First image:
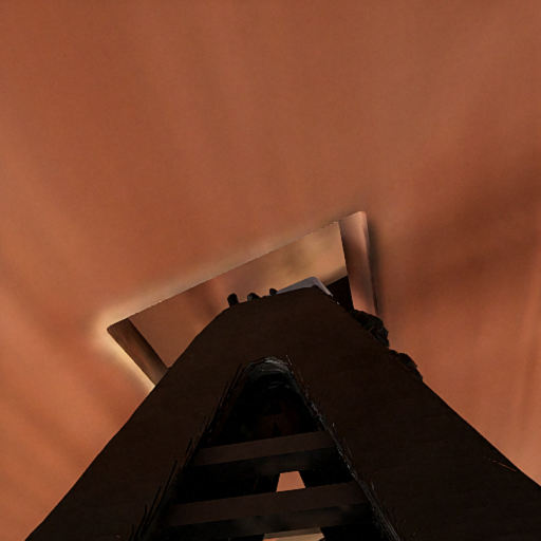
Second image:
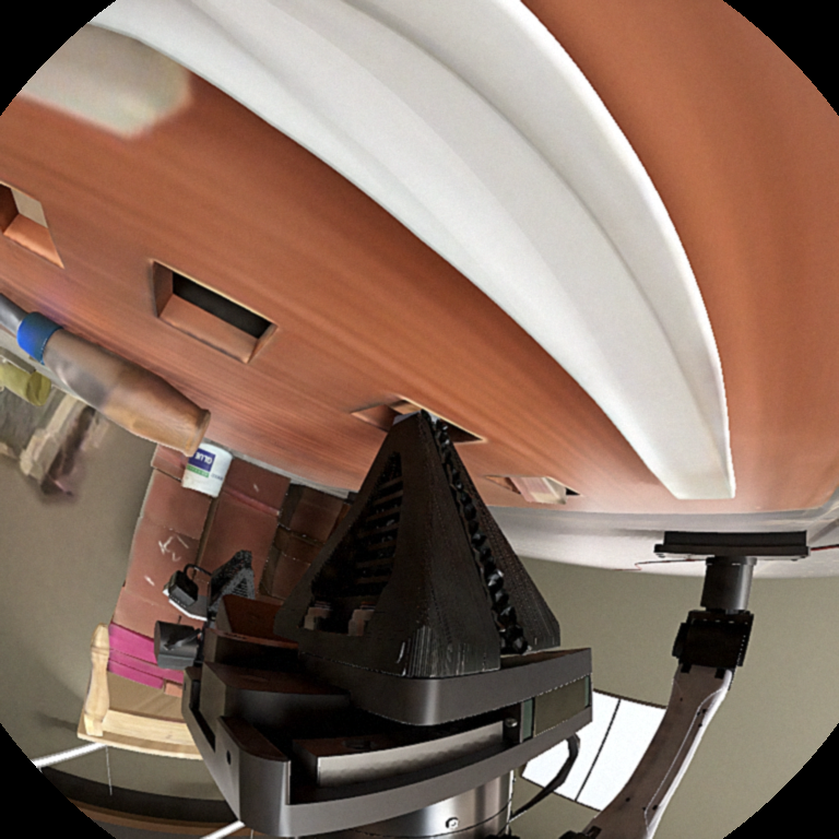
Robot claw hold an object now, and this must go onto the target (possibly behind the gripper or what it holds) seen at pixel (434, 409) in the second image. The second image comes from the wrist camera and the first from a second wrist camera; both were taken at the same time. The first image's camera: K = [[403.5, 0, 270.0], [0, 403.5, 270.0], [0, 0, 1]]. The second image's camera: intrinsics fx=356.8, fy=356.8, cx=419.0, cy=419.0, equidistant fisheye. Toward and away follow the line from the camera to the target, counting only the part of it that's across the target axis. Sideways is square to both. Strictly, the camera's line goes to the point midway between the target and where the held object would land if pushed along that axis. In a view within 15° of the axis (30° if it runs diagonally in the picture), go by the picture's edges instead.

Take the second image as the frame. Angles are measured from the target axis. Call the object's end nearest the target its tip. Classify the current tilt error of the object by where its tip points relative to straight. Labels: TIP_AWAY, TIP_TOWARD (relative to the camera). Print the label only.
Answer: TIP_AWAY

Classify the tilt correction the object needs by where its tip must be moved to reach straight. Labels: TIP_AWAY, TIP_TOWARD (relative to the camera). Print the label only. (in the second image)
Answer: TIP_TOWARD

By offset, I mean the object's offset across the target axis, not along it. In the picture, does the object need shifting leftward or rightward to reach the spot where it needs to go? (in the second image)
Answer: It needs shifting rightward.

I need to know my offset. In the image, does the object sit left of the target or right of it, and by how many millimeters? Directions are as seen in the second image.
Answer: Left of it, 5 mm

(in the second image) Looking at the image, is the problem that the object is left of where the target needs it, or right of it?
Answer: It's left of it.
